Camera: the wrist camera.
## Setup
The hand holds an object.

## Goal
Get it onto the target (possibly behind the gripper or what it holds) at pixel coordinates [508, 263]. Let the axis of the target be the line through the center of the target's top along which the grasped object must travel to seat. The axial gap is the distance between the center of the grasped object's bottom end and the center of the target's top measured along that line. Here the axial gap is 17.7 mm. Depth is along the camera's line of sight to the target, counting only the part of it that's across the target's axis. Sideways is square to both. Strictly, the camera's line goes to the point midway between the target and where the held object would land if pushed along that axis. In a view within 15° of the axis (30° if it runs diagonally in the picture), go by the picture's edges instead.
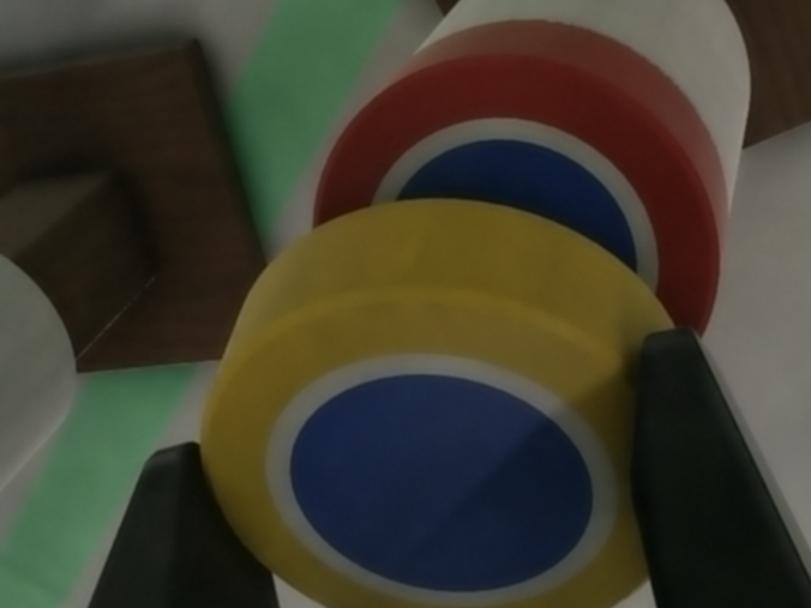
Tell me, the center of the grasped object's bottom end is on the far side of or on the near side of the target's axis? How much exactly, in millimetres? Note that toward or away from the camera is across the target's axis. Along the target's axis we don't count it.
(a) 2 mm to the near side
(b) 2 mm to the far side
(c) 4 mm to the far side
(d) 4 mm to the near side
c
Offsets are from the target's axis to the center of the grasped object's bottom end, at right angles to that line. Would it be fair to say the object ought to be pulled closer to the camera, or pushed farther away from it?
pulled
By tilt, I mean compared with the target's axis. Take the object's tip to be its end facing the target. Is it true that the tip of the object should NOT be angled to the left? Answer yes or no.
yes
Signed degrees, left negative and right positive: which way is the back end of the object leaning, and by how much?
+9.3°
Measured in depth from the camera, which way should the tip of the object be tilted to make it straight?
Away from the camera
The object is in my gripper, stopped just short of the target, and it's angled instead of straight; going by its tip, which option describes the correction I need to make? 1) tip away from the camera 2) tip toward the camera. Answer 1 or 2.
1
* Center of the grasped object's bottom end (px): [459, 387]
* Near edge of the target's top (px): [596, 77]
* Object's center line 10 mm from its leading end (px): [444, 465]
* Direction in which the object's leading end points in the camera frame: [0.13, -0.68, 0.72]
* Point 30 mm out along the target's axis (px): [434, 418]
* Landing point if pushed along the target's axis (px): [500, 300]
